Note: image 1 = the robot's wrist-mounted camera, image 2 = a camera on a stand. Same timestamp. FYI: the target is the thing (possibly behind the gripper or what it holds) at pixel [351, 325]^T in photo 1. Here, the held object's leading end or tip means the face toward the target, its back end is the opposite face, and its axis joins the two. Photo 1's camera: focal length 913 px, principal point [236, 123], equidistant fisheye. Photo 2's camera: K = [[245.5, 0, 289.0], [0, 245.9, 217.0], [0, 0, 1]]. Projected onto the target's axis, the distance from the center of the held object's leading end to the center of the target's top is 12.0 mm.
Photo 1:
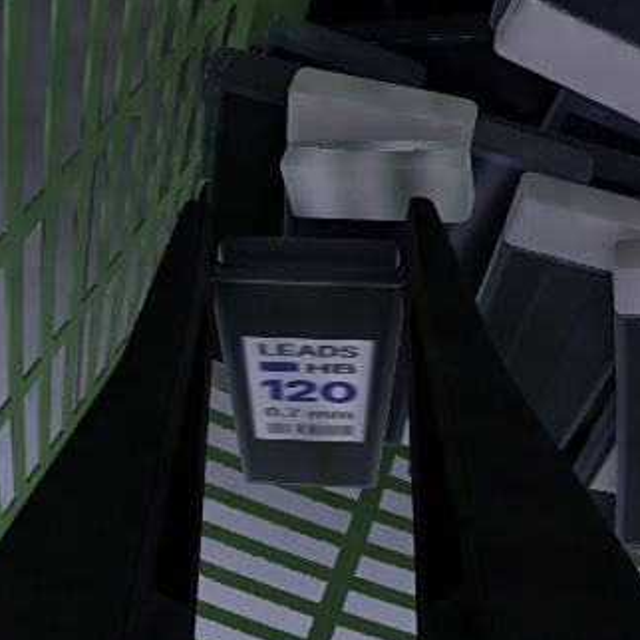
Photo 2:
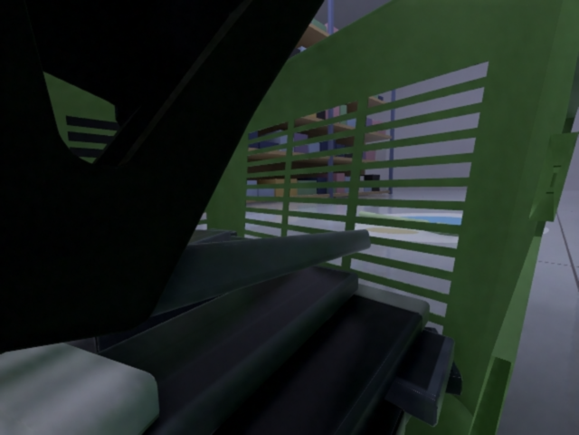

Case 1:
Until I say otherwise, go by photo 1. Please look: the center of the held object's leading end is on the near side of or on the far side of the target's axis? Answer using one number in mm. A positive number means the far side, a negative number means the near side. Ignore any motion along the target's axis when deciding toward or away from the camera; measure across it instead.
2.5

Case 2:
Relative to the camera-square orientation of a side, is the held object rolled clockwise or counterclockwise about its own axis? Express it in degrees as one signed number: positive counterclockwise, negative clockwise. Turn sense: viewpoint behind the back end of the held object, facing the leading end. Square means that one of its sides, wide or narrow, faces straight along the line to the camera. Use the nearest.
1.8

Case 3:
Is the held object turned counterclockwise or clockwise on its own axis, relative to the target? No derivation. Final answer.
counterclockwise

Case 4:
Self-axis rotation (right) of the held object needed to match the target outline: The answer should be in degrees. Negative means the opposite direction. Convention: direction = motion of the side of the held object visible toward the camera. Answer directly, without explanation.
2.1

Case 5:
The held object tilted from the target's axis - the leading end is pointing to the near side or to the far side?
near side

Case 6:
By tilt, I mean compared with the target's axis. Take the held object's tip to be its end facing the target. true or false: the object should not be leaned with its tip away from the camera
false

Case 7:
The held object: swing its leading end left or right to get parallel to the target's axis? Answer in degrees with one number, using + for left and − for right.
-14.2

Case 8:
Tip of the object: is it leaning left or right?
Left.
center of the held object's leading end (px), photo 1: [311, 369]
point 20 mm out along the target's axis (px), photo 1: [326, 401]
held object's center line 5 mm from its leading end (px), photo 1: [310, 390]
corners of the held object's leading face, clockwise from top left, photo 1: [212, 230], [407, 235], [376, 458], [246, 453]
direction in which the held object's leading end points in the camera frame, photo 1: [0.09, -0.72, 0.69]
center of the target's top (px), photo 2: [256, 305]
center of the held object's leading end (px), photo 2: [272, 268]
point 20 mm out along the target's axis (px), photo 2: [253, 240]
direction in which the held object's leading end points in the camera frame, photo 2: [0.14, 0.98, -0.11]
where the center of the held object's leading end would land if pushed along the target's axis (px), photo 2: [273, 307]
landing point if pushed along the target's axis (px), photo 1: [326, 324]

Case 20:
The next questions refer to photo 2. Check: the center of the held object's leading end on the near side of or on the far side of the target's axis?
near side

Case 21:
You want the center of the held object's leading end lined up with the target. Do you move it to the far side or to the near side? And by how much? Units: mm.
2.2 mm to the far side
